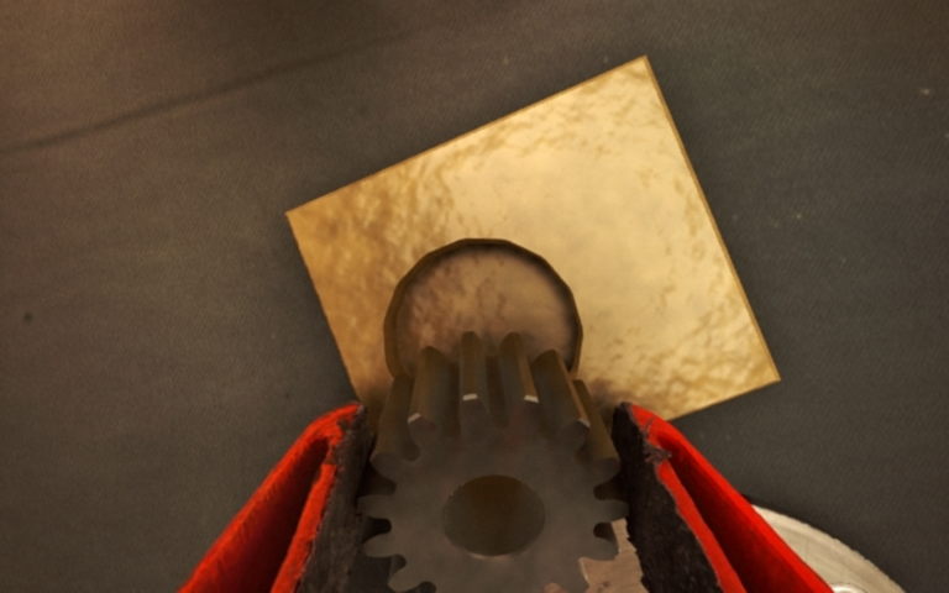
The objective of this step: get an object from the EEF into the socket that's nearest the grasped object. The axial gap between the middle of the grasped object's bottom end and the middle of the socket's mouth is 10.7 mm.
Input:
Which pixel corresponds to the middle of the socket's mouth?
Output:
[480, 337]
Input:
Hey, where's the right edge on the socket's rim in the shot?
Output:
[583, 338]
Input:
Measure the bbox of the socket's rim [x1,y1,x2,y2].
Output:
[383, 238, 581, 437]
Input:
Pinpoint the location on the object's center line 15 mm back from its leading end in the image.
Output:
[490, 476]
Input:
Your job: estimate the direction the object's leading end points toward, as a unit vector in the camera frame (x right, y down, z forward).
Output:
[-0.02, -0.30, 0.95]
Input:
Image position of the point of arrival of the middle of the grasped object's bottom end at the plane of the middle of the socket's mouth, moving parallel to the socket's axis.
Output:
[490, 416]
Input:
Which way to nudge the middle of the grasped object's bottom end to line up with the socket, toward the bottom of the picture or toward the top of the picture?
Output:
Up
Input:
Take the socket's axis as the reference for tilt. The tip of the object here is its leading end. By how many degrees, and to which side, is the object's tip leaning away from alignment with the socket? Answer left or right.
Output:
7 degrees, left
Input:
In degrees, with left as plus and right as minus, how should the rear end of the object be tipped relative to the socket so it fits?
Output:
+7°
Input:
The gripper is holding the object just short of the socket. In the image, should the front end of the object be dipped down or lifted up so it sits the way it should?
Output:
down
